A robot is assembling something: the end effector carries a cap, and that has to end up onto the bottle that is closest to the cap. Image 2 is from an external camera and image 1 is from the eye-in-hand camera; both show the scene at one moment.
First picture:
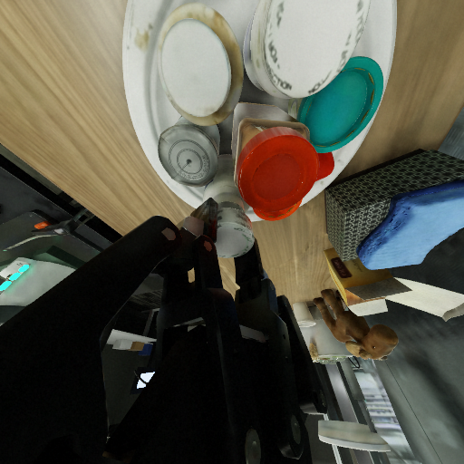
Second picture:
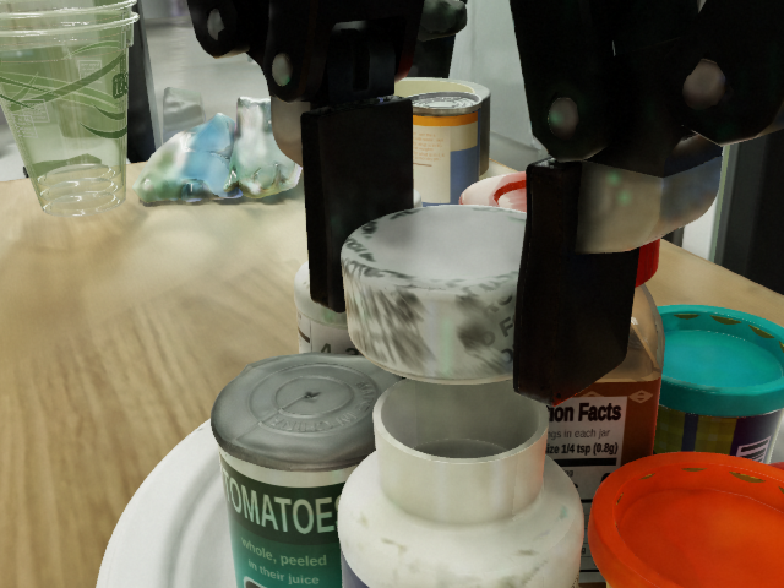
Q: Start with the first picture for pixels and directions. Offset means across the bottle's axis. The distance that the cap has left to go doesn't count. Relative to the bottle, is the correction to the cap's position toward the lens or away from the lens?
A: Away from the lens

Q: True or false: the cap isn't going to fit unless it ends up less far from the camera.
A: False
